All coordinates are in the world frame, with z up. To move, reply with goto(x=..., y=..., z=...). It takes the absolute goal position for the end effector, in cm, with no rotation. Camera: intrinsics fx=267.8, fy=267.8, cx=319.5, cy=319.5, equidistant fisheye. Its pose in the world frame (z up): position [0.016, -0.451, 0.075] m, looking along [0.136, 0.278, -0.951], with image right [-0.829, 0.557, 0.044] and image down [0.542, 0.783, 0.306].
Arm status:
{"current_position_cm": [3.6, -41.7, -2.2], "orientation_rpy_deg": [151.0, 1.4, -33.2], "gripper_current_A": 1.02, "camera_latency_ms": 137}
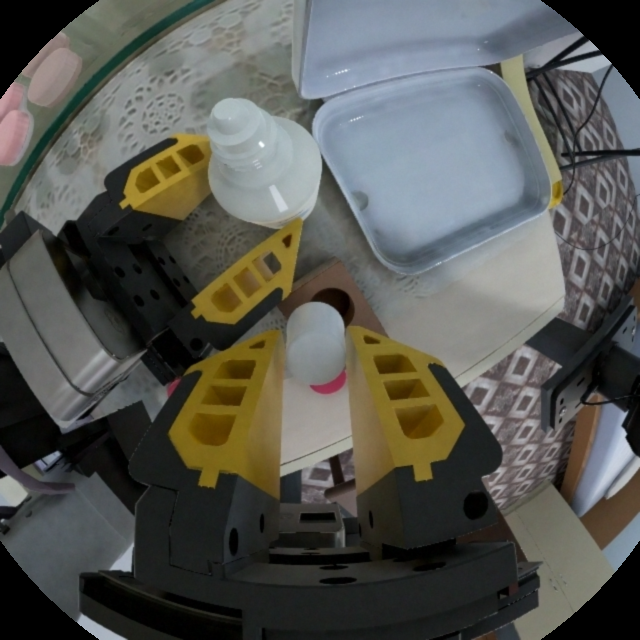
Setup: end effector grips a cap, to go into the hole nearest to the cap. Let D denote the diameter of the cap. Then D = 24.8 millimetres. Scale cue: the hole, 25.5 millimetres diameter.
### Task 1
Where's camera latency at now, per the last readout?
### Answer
137 ms
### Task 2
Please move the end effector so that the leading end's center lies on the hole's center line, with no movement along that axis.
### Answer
goto(x=2.8, y=-41.1, z=-2.2)
